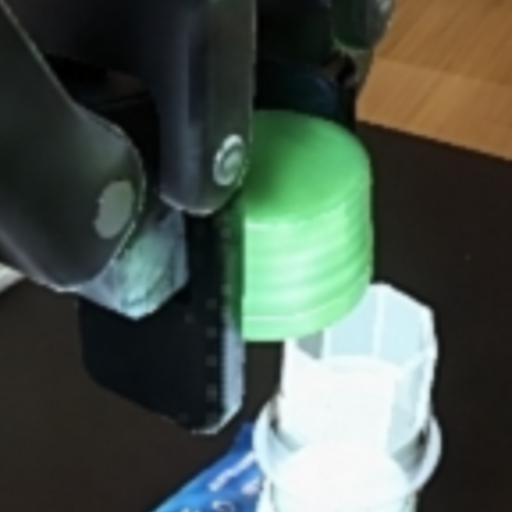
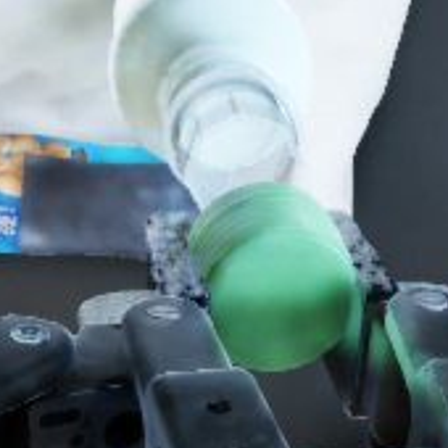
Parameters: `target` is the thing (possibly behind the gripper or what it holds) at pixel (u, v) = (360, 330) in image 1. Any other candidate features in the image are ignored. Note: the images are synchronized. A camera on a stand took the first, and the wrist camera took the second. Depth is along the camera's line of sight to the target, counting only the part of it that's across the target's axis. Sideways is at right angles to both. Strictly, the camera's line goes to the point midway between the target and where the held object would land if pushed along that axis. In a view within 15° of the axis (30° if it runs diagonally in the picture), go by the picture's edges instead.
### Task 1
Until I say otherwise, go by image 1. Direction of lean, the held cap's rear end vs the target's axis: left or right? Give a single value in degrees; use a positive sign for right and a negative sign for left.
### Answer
-3
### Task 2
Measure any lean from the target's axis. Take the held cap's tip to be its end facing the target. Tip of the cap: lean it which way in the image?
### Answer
Left
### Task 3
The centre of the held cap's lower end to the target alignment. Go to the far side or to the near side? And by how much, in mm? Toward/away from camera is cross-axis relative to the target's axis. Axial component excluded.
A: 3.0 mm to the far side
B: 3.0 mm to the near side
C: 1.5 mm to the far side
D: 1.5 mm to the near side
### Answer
B
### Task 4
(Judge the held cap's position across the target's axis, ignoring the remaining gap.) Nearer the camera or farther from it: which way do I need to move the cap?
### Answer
Nearer the camera.
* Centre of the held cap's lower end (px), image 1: [271, 273]
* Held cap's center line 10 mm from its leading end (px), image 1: [268, 209]
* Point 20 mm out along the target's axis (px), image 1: [372, 199]
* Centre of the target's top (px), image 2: [244, 171]
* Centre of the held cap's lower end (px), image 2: [261, 253]
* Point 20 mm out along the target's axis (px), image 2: [259, 217]
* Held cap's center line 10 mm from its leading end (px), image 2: [272, 281]
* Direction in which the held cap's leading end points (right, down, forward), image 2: [0.01, -0.40, 0.92]
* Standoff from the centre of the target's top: 6.2 mm
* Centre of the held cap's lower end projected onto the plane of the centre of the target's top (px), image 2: [256, 238]
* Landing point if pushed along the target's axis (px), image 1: [269, 311]
